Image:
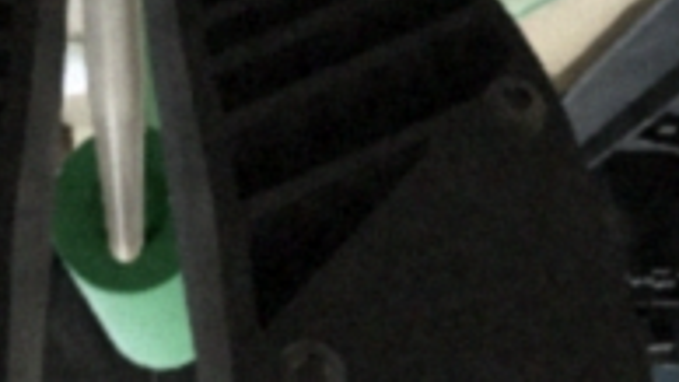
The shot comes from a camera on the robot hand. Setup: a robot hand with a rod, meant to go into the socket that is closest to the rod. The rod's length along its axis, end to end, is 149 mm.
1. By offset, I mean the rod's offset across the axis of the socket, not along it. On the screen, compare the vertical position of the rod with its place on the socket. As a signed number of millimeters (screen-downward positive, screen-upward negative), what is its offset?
+7 mm
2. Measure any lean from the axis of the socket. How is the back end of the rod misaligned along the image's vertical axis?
Tilted up
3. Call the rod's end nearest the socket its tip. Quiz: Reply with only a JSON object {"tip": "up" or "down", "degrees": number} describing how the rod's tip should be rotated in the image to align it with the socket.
{"tip": "up", "degrees": 15}
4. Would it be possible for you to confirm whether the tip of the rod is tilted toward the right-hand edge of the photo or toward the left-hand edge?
It is tilted toward the left-hand edge.
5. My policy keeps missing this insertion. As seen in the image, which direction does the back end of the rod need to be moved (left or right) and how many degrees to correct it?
Left, 4 degrees
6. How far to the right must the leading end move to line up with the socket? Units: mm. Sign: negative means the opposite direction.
-1
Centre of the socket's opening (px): (128, 205)
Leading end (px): (125, 245)
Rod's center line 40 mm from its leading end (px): (114, 60)
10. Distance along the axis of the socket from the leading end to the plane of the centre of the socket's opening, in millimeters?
Hard to tell when looking along the axis: probably 5 to 25 mm. A side view would help.
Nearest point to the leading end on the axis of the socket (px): (121, 187)
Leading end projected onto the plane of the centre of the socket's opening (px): (132, 262)
